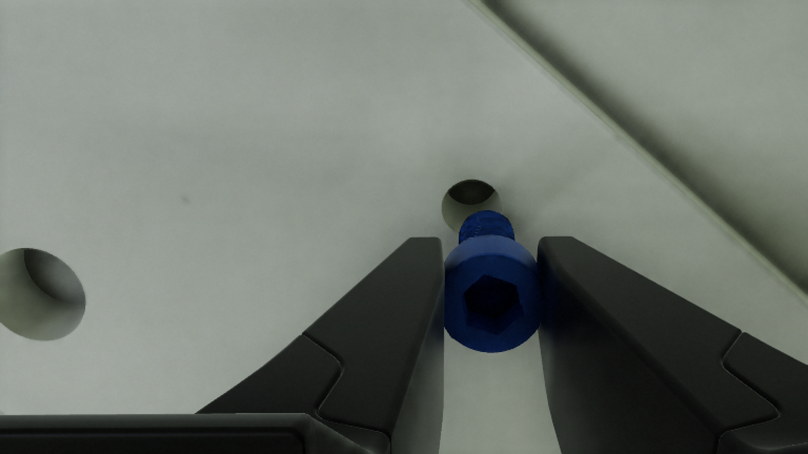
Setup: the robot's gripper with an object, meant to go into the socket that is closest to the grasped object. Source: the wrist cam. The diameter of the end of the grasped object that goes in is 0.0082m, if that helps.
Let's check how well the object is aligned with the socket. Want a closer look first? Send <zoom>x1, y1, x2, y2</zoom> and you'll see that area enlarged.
<zoom>370, 150, 580, 360</zoom>
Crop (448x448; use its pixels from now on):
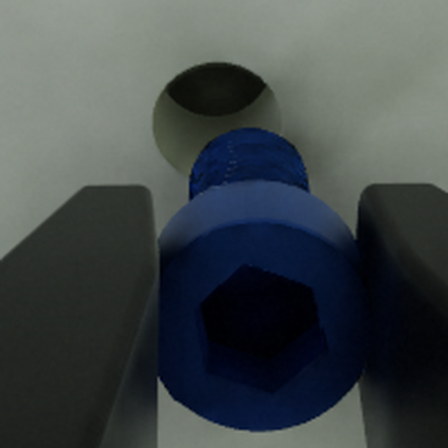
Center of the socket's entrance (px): (216, 123)
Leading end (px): (248, 181)
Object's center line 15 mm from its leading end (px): (253, 251)
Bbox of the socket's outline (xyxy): [154, 64, 279, 181]
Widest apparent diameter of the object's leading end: 118 px
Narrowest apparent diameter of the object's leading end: 111 px
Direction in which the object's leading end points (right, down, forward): [0.07, -0.29, 0.96]
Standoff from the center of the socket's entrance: 2.8 mm
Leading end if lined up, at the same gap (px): (217, 136)
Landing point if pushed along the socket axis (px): (247, 166)
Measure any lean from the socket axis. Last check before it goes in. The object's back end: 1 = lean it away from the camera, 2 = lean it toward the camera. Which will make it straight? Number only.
1
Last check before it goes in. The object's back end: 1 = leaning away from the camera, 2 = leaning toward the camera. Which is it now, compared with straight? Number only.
2
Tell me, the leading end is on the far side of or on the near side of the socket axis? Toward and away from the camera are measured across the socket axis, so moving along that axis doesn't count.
Far side
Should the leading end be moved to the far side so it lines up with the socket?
No
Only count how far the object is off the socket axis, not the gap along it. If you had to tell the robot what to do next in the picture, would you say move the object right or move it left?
I'd say move it left.
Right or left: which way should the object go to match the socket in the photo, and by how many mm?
Left, 2.0 mm
